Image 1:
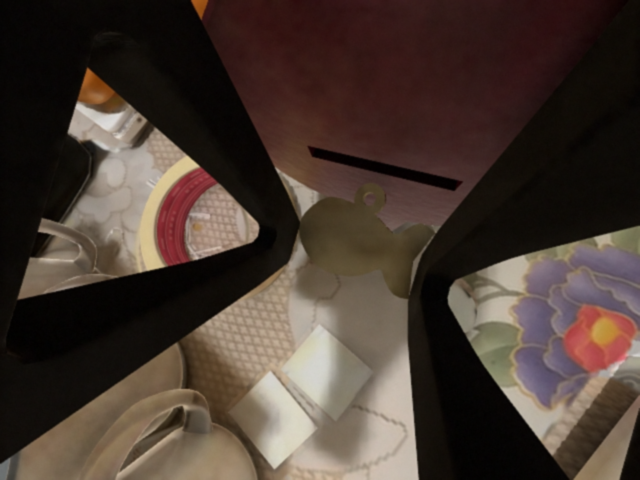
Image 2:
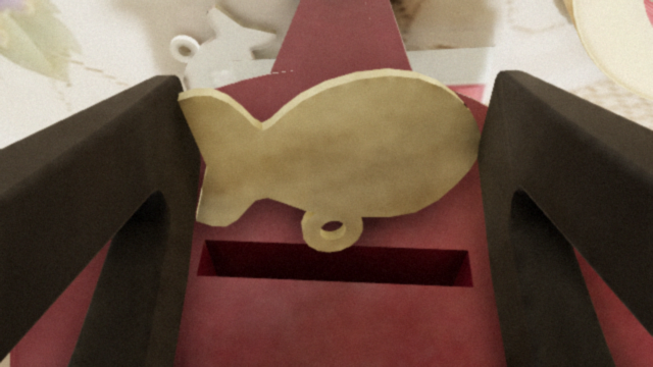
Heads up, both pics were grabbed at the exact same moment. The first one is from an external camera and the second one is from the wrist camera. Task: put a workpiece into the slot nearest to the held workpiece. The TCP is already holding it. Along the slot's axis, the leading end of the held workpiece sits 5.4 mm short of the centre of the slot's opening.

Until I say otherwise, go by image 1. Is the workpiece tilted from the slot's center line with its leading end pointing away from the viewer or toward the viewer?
toward

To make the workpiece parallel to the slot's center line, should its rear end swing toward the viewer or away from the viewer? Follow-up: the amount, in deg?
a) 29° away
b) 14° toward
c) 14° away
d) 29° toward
b

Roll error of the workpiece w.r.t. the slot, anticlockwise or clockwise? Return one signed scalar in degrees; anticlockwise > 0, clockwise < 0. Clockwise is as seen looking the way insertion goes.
+11

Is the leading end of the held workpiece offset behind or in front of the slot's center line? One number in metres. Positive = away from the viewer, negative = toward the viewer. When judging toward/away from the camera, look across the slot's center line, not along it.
-0.0003

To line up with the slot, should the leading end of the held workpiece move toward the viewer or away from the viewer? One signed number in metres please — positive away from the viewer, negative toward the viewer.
+0.0003

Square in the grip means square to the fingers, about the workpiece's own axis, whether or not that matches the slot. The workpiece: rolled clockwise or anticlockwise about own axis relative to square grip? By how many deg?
10° anticlockwise
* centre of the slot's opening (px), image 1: (378, 167)
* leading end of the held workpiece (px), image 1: (374, 184)
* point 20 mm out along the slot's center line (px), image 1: (357, 229)
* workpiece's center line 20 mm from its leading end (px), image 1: (354, 247)
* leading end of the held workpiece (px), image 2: (331, 247)
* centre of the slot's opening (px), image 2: (334, 262)
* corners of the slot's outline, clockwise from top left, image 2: (204, 239), (468, 250), (473, 287), (196, 275)
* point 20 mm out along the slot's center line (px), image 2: (337, 191)
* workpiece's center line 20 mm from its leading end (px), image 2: (334, 143)
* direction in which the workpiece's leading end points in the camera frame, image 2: [-0.01, 0.78, 0.62]
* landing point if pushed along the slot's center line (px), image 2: (331, 264)
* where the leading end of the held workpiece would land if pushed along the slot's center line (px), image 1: (380, 167)
